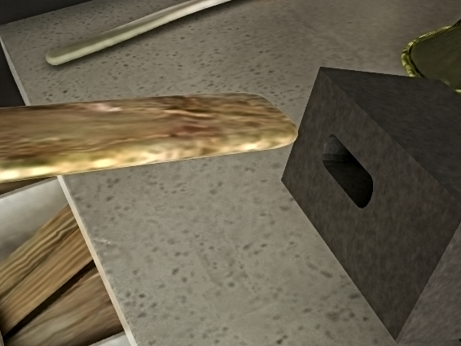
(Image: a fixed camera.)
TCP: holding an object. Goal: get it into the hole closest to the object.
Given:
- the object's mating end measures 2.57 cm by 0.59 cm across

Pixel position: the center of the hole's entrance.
[346, 170]

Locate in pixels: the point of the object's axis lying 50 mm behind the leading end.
[111, 134]

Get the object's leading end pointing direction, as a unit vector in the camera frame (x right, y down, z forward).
[0.85, -0.16, 0.50]

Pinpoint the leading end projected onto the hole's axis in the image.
[258, 167]

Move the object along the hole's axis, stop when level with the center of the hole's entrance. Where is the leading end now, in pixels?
[374, 123]

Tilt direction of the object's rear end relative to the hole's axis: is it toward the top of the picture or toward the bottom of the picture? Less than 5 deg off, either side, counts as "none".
Down

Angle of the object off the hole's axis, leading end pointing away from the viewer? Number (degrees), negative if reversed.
8.7

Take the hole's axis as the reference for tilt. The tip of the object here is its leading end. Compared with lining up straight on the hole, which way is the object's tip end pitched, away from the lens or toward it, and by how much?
Away from the lens, 8.7°

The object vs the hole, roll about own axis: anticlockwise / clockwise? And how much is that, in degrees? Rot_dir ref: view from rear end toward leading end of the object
Clockwise, 0.8 deg

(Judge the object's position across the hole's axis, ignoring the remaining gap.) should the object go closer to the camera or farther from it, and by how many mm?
farther from the camera, 12 mm

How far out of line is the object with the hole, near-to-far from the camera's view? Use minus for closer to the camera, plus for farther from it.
-12 mm
